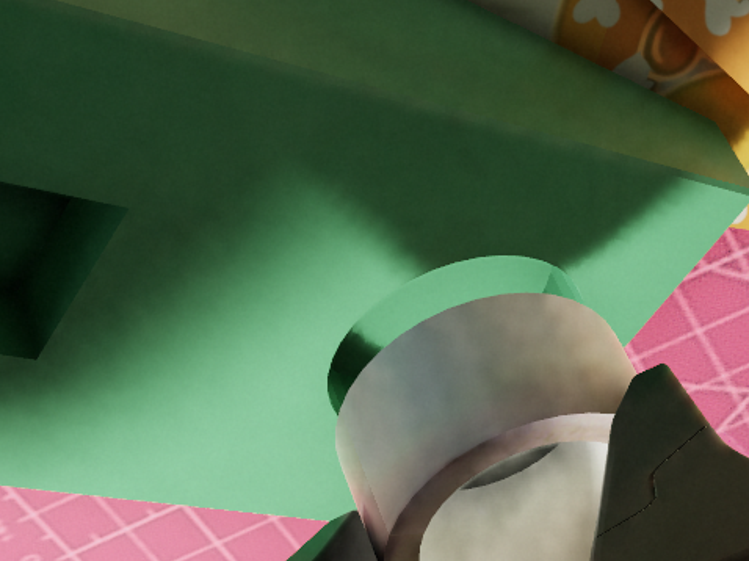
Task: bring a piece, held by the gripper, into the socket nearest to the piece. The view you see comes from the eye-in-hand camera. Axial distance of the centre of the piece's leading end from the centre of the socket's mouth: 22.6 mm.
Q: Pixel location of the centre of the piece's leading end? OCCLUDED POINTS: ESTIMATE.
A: (480, 407)
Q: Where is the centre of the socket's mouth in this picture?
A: (457, 353)
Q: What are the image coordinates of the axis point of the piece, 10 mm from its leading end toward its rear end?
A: (510, 469)
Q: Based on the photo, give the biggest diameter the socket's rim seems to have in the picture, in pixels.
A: 273
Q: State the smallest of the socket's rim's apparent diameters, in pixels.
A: 162
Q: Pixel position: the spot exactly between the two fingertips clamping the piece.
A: (527, 458)
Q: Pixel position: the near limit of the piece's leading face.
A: (437, 313)
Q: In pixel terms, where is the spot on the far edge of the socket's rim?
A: (489, 423)
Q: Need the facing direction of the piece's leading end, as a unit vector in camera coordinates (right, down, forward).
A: [-0.28, -0.69, 0.66]
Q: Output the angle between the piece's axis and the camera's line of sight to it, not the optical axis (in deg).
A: 50
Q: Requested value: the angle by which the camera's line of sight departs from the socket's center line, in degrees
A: 54
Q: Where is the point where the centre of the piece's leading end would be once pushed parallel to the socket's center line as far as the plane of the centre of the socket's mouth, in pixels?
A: (416, 267)
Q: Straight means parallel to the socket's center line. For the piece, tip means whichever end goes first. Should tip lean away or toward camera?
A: toward
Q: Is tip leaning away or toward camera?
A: away
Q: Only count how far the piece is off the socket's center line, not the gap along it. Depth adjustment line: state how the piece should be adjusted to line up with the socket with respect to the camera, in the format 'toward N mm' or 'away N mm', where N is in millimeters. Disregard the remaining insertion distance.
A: away 19.3 mm
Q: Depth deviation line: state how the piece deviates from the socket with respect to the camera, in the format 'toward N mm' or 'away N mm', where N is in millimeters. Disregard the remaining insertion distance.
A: toward 19.3 mm
